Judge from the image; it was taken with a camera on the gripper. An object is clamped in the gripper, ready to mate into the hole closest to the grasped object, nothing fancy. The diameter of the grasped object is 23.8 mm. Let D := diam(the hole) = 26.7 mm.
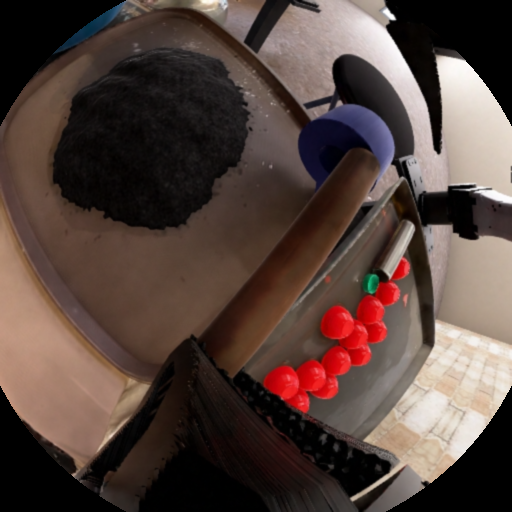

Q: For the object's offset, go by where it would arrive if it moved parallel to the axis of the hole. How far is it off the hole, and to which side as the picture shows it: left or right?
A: 14.0 mm to the right
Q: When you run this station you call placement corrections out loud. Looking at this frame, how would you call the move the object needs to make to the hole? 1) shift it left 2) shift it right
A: 1
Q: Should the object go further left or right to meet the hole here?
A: left
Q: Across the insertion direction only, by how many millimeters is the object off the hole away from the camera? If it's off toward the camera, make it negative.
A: -21.0 mm
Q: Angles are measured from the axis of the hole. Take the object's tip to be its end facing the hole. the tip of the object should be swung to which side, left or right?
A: right
